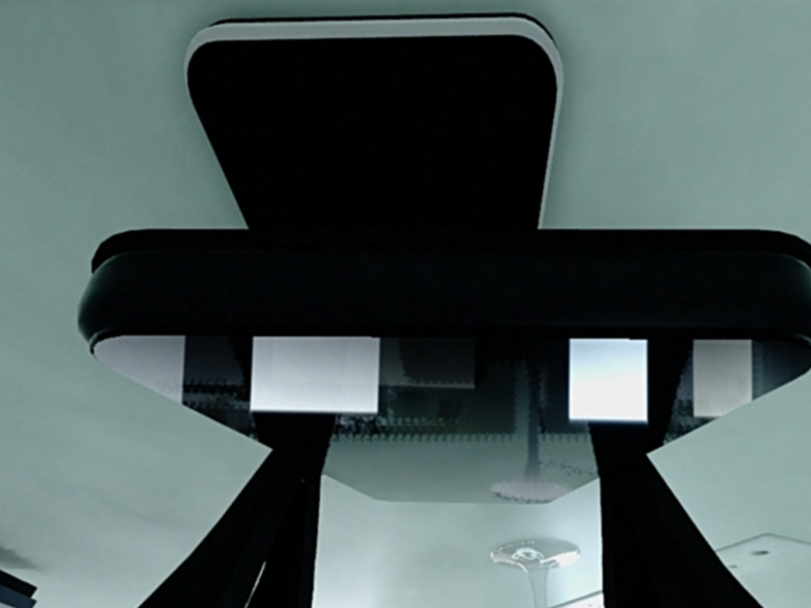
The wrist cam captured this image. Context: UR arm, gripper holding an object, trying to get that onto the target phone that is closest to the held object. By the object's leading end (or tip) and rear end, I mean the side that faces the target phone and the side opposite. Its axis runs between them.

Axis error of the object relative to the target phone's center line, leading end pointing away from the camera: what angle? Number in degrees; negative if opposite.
-18.7
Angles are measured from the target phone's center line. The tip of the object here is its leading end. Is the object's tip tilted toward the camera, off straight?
Yes.
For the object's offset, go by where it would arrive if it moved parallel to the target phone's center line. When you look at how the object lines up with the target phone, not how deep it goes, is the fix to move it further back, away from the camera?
No
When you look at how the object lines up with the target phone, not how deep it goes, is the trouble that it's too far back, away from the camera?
Yes
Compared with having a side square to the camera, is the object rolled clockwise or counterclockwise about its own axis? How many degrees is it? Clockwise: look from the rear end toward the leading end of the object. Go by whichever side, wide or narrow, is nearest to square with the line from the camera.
counterclockwise, 1.2°
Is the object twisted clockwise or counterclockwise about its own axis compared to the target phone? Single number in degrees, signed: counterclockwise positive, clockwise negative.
-0.2
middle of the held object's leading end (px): [459, 436]
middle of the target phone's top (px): [411, 357]
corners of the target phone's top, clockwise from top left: [160, 39], [569, 31], [502, 473], [356, 472]
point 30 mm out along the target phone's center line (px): [400, 436]
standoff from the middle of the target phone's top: 26.5 mm
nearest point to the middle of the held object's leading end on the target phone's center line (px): [402, 425]
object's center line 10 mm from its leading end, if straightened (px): [458, 468]
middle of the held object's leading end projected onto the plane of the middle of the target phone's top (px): [460, 369]
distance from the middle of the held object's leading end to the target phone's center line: 16.5 mm
